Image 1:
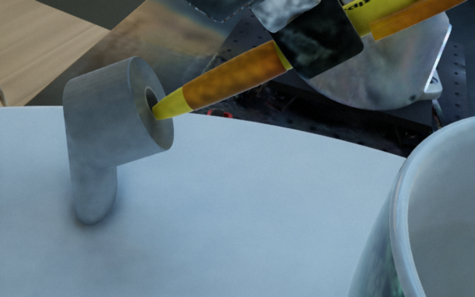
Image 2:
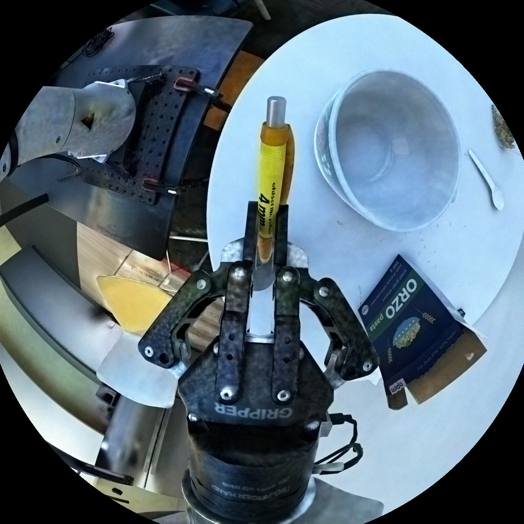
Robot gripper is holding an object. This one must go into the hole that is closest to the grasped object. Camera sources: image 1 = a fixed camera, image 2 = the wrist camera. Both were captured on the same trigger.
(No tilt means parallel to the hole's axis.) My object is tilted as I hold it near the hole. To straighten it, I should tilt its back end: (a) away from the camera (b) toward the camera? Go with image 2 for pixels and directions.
a

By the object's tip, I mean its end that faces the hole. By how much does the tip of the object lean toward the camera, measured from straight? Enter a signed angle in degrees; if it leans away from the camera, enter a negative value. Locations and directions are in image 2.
-8°

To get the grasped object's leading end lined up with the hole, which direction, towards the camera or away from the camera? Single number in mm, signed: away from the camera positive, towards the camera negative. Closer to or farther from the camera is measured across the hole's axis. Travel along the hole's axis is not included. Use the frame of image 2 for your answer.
0.4

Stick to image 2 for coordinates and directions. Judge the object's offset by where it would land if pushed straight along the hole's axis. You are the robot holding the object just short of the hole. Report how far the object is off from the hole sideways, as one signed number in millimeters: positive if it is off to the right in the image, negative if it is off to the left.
+7.2 mm

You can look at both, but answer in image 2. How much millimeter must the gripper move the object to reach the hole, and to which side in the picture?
7.2 mm to the left
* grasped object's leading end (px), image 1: (155, 113)
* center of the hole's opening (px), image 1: (153, 103)
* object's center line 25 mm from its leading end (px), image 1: (214, 86)
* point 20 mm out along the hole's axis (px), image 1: (202, 86)
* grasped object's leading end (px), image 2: (264, 261)
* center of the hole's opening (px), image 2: (256, 261)
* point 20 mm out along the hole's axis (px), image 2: (256, 248)
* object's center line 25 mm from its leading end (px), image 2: (265, 248)
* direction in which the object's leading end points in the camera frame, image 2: [-0.02, 0.40, 0.92]
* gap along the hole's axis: 1.4 mm
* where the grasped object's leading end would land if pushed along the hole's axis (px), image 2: (264, 261)
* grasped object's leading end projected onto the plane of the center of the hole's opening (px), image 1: (151, 115)
